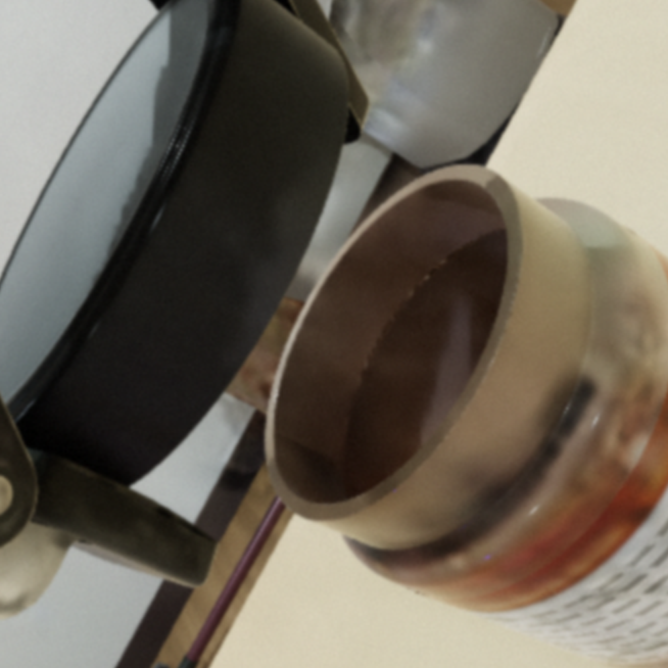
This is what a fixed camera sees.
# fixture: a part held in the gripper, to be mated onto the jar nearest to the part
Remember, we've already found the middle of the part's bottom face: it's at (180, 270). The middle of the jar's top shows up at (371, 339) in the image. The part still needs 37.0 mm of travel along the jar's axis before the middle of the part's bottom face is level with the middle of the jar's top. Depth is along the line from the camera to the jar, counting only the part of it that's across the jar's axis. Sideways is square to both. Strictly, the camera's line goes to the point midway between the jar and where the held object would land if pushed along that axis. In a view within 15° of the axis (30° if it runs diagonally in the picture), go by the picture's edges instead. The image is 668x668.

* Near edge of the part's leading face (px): (269, 325)
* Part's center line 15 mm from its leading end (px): (91, 217)
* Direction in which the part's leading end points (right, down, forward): [0.79, 0.40, 0.47]
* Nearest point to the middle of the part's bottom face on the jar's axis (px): (186, 238)
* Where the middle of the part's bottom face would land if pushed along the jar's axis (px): (371, 370)

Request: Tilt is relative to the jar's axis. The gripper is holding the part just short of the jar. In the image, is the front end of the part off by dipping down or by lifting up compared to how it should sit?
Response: down

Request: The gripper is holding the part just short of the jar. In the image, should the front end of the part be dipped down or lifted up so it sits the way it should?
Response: up

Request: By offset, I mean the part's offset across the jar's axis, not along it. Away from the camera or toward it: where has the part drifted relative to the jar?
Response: Toward it

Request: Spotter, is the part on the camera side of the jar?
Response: Yes

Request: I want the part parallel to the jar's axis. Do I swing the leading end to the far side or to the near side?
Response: Near side

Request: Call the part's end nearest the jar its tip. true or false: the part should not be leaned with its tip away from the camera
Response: true

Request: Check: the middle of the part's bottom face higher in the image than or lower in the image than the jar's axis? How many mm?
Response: Lower, 4.6 mm

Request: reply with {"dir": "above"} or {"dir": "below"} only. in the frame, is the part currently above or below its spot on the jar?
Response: {"dir": "below"}
